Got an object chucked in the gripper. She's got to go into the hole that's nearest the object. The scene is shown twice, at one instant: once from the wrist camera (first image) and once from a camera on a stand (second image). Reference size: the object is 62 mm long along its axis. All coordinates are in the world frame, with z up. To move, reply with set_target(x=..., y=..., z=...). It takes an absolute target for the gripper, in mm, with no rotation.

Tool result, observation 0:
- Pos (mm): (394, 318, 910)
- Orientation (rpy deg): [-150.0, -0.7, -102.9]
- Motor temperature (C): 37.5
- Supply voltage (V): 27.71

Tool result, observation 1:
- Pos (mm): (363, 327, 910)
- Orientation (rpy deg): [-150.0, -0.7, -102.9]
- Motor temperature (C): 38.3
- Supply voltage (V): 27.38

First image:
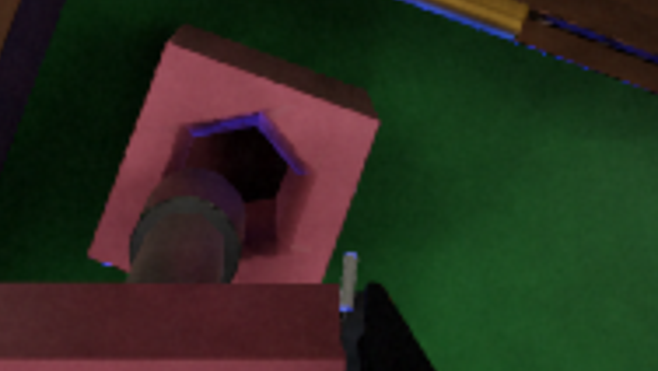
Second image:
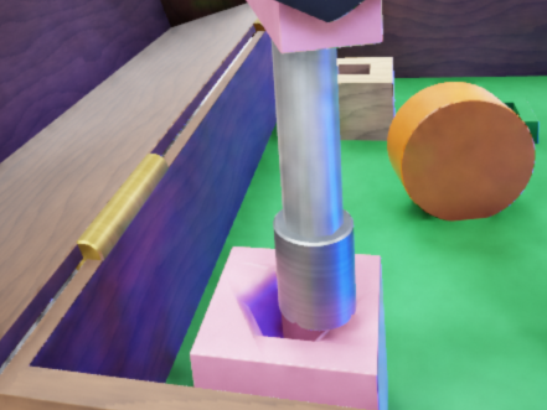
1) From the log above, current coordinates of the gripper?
(363, 327, 910)
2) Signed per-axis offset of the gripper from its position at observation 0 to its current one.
(-31, 9, 0)
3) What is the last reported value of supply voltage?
27.38 V
